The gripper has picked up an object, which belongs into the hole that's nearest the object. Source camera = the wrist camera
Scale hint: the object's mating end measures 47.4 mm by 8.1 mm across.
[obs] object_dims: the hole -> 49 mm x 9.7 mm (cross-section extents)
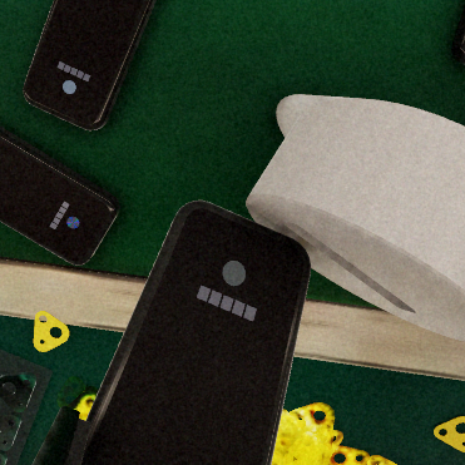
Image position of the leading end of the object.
[249, 221]
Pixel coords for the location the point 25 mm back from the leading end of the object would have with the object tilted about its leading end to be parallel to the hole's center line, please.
[207, 288]
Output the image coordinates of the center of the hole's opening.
[349, 267]
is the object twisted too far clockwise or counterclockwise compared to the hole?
counterclockwise
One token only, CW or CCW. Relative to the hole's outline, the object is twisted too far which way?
CCW
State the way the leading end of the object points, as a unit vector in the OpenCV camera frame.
[0.34, -0.80, 0.49]
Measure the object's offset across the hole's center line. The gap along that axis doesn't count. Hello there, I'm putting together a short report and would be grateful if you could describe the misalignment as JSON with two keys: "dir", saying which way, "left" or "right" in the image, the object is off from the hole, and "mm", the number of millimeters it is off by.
{"dir": "left", "mm": 33.8}
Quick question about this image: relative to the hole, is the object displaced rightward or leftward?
It's displaced leftward.
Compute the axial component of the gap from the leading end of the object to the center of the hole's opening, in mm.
4.7
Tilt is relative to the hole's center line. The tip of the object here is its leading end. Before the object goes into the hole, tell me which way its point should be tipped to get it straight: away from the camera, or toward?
Toward
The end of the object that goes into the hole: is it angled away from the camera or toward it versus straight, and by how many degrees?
Away from the camera, 7°
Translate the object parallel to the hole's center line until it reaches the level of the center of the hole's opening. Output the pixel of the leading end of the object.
[256, 209]
